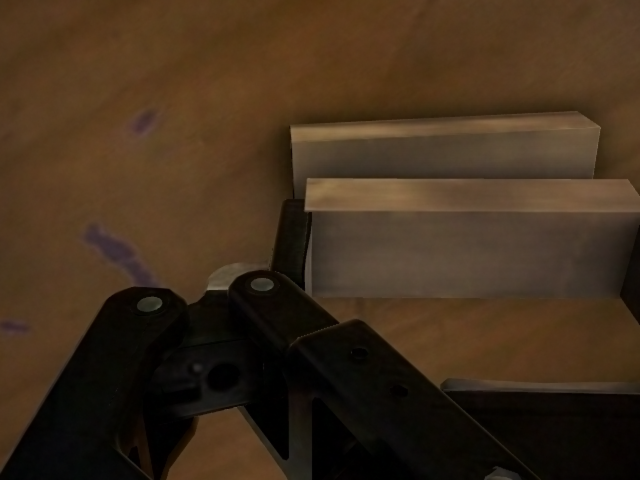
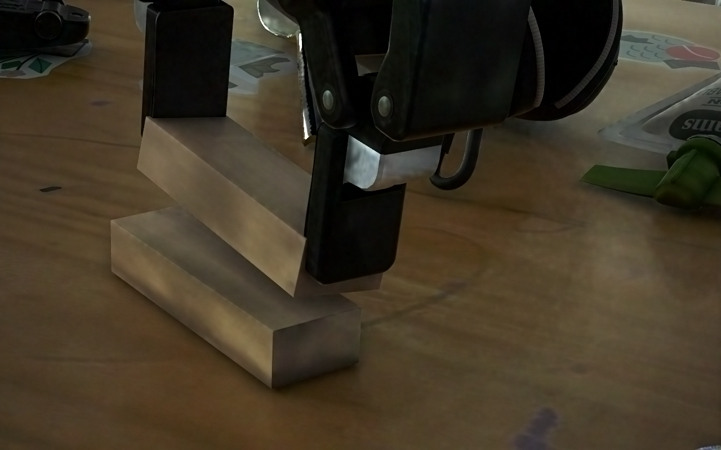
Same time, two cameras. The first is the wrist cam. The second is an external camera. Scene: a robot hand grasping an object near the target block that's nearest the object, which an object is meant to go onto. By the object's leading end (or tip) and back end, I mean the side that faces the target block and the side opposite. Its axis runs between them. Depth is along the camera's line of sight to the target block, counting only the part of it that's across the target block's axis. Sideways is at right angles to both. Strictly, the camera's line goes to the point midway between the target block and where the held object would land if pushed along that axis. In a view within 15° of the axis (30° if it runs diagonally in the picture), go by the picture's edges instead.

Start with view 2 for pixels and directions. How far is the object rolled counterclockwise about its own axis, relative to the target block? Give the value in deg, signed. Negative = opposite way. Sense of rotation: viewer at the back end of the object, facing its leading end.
-1

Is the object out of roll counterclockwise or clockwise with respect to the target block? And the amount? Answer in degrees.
Clockwise, 1°

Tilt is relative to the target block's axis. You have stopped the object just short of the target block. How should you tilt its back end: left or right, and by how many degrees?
Left, 10°

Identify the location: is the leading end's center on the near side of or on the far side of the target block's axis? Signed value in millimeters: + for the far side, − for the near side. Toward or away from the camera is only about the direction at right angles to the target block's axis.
7

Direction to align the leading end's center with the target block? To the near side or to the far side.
Near side
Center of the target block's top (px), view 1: [445, 181]
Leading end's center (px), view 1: [460, 222]
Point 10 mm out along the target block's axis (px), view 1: [454, 197]
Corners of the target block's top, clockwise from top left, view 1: [289, 140], [602, 125], [588, 220], [294, 235]
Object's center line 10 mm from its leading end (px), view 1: [467, 245]
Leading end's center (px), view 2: [251, 226]
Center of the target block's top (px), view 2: [229, 260]
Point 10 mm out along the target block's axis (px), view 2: [229, 222]
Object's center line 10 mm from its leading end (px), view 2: [259, 188]
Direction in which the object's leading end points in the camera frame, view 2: [-0.21, 0.91, 0.36]
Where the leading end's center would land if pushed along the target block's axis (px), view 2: [251, 250]
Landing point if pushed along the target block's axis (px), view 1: [454, 211]
